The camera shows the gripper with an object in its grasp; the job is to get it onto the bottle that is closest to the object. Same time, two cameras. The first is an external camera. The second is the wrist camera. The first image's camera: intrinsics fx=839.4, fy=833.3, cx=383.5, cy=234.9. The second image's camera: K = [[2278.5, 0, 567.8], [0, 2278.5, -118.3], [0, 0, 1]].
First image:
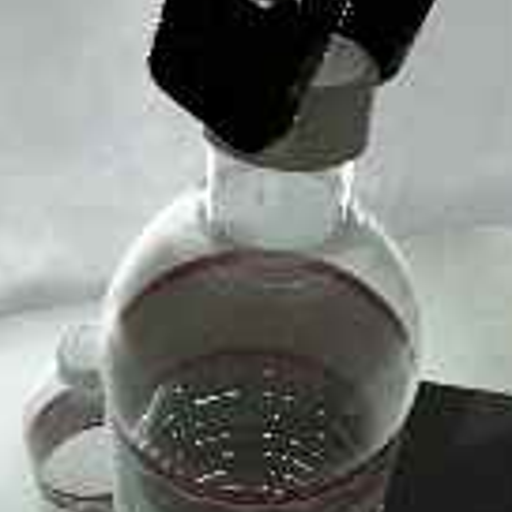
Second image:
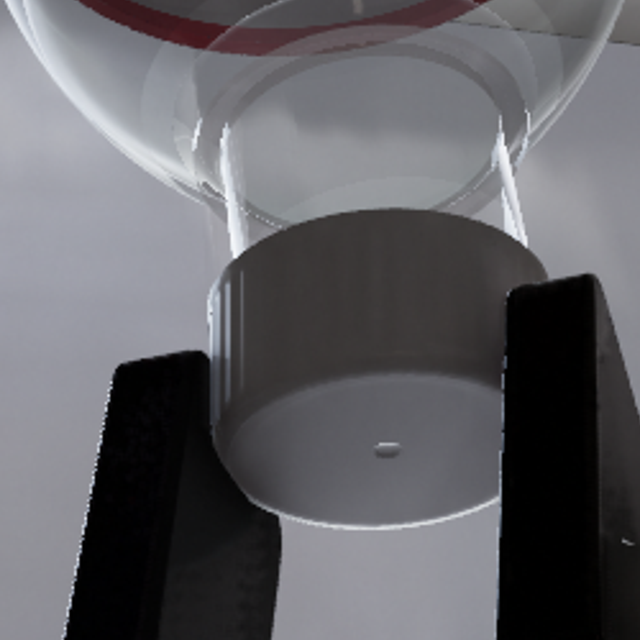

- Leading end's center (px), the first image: (284, 127)
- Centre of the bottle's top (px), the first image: (277, 202)
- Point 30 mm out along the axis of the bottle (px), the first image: (292, 52)
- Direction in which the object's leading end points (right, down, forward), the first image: [-0.16, 0.81, 0.57]
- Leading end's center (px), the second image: (380, 307)
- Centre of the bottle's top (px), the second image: (364, 153)
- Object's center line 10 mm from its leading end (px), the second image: (385, 418)
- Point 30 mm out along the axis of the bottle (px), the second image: (411, 453)
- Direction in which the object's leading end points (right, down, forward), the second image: [-0.10, -0.73, 0.67]
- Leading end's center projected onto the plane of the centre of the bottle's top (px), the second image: (357, 159)
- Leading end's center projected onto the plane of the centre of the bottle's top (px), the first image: (277, 199)
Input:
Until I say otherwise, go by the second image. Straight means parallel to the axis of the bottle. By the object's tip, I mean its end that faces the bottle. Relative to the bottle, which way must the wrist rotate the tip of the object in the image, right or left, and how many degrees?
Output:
Left, 5.2 degrees
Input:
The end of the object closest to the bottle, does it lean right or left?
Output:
It leans right.
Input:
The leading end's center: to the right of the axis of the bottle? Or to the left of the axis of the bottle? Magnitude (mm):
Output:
Left, 0.6 mm
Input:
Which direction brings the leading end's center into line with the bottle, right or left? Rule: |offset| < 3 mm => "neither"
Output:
neither
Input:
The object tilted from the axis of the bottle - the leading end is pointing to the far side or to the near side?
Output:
Near side
